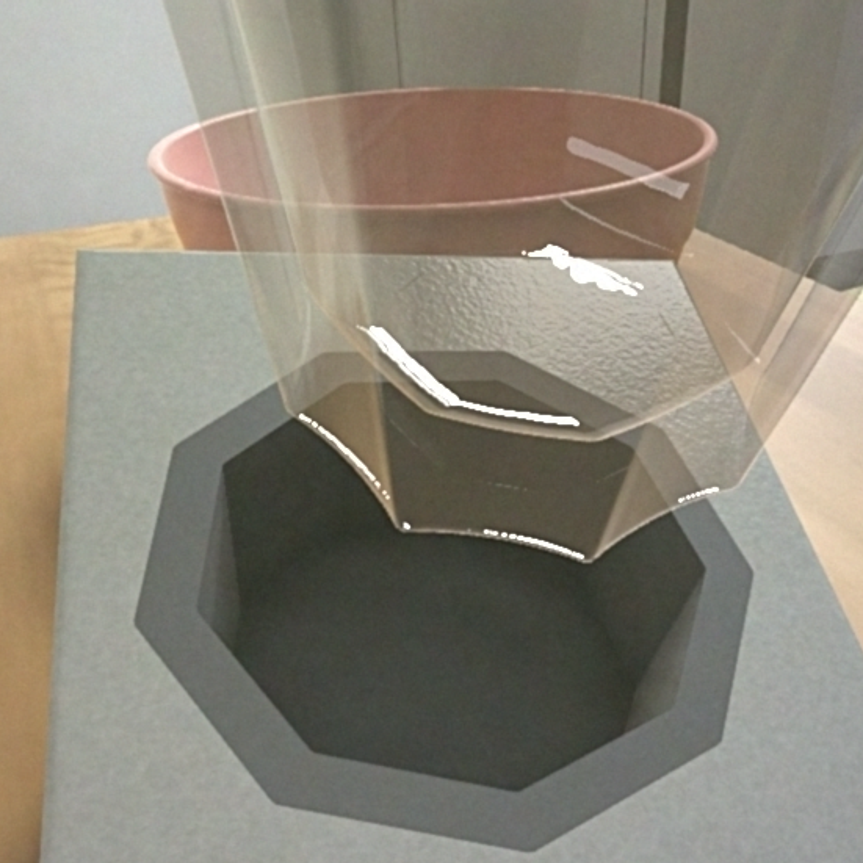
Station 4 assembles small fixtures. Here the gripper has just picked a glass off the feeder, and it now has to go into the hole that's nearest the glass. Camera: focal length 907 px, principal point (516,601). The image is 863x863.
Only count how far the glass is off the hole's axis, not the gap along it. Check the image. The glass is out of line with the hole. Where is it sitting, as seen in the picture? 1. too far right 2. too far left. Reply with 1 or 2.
1

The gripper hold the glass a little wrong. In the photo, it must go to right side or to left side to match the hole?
Left side

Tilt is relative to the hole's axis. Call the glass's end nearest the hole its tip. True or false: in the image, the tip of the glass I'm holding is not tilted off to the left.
True

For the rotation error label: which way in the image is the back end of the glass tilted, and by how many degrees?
Left, 4.1°

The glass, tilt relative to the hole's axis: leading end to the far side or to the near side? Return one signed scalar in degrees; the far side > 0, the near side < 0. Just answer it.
7.7

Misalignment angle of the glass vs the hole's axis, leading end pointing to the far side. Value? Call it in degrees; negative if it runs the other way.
7.7

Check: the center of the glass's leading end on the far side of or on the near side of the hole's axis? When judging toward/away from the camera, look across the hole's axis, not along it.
Far side

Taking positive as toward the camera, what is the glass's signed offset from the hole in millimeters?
-21 mm

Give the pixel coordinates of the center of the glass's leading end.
(528,360)

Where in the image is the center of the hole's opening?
(462,551)

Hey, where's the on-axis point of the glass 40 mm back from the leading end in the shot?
(565,97)

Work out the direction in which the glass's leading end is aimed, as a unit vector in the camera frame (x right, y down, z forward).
[-0.09, 0.46, 0.88]

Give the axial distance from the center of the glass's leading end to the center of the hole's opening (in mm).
20 mm

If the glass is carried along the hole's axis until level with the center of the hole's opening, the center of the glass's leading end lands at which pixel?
(505,455)
